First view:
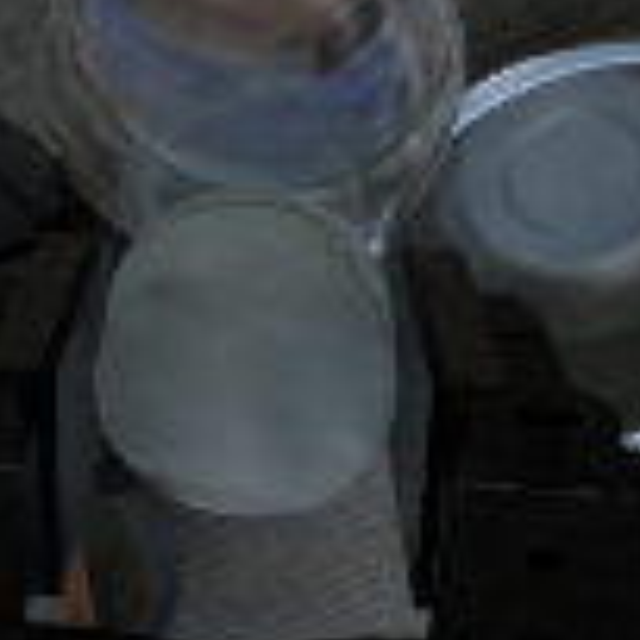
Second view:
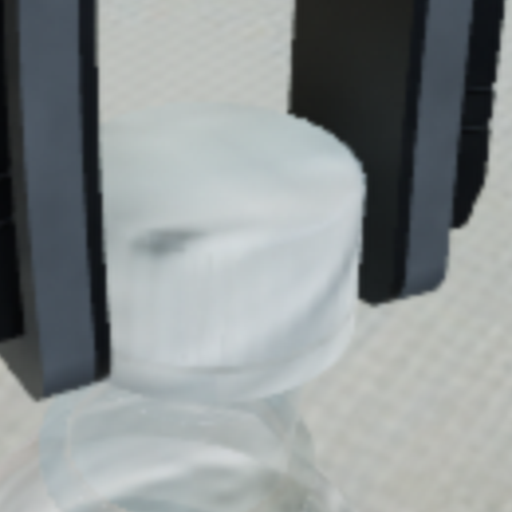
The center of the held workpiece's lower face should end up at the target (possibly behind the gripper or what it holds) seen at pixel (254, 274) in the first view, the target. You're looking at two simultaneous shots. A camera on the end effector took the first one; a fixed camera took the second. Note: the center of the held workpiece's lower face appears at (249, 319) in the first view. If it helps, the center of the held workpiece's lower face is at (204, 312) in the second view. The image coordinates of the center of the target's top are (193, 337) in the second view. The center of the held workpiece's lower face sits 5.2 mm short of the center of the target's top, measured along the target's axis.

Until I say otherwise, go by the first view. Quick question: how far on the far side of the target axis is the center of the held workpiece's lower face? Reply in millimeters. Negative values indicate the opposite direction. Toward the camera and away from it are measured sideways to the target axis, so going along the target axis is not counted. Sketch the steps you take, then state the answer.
The first view: leading end at (249, 319), target at (254, 274)
The second view: leading end at (204, 312), target at (193, 337)
Let g be the gap along the axis, d the offset away from the first view's camera, and s the offset to the right in the first view
s ≈ -0.5 mm
In the first view it looks 4.8 mm out along the axis: 0.6 g + 0.8 d = 4.8
In the second view it looks 2.6 mm out along the axis: 0.76 g - 0.54 d + 0.36 s = 2.6
Solving: g = 5.2 mm, d = 2.1 mm
Answer: 2.1

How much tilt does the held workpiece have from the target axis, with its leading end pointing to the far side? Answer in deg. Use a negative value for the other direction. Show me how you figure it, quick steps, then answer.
Leading end at (249, 319)
10 mm back along its center line: (245, 366)
If it were straight, that would be at (250, 380)
The difference has a component of 13.0 px to the near side
At about 7.43 px/mm, that's 13.0 / 7.43 = 1.7 mm
Its rear end leans asin(1.7 / 10) = 10° that way, so its leading end points to the far side
Answer: 10

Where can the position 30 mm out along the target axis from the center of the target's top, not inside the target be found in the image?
(257, 467)

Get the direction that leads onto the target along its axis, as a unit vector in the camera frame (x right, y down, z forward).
[-0.02, -0.46, 0.89]

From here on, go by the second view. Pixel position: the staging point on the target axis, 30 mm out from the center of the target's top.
(239, 86)

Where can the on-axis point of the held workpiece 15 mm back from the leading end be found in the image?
(207, 176)

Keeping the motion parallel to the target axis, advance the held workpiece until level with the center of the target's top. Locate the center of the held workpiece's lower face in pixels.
(198, 351)

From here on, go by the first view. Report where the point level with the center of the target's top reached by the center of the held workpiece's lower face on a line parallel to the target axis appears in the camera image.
(249, 289)
